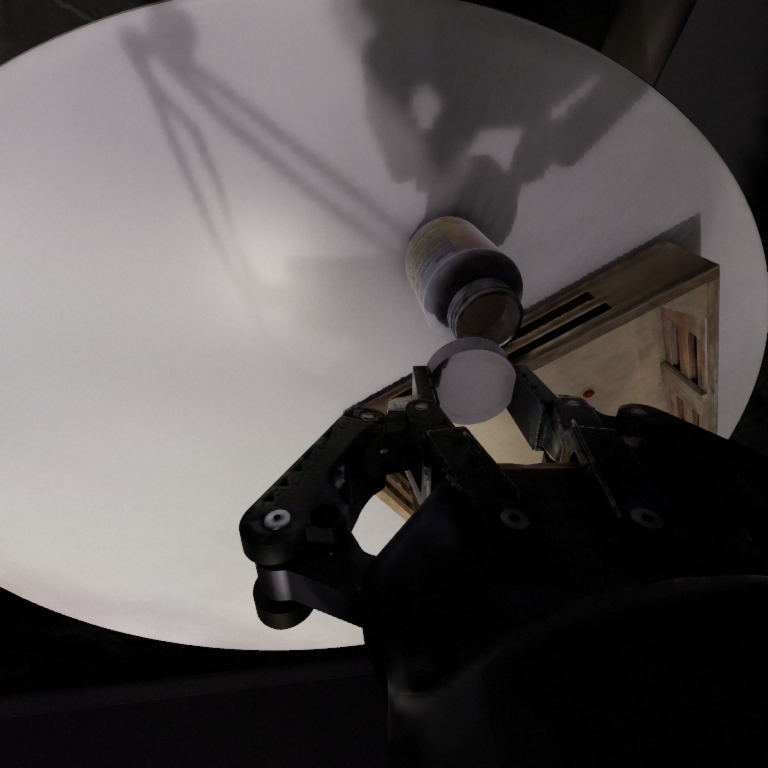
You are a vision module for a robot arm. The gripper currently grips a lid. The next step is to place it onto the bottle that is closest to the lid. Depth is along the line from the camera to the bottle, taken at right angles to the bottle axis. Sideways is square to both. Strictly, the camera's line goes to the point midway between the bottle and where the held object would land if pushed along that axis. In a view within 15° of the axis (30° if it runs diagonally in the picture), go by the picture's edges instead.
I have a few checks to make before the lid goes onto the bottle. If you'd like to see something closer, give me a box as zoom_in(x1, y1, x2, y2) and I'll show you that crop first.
zoom_in(380, 240, 600, 460)
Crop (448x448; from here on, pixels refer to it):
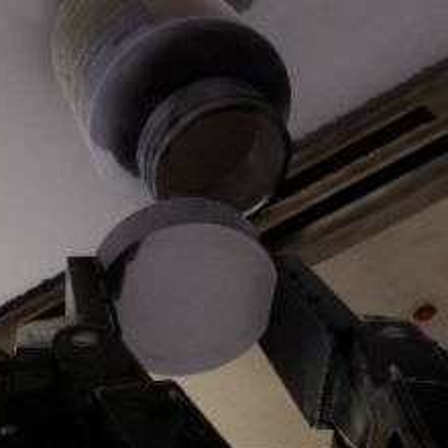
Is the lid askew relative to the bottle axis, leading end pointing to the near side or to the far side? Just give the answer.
Far side
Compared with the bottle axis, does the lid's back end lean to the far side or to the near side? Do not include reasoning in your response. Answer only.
Near side
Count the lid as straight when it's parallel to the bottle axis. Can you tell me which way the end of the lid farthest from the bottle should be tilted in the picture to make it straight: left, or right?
Right
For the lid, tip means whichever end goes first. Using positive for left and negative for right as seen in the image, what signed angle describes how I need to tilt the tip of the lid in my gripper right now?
2.1°
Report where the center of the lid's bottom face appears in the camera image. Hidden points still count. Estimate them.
(176, 277)
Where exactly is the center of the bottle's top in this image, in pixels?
(223, 169)
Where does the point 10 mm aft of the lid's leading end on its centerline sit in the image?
(185, 301)
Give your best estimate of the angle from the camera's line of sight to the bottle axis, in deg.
37.0
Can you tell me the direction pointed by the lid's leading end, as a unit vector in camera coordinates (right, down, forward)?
[-0.01, -0.53, 0.85]
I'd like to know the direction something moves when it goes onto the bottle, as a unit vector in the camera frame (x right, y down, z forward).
[-0.13, -0.62, 0.77]
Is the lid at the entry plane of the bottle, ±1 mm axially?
No
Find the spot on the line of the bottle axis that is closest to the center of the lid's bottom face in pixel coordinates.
(268, 233)
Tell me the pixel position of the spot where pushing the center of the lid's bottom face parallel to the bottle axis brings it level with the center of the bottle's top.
(143, 210)
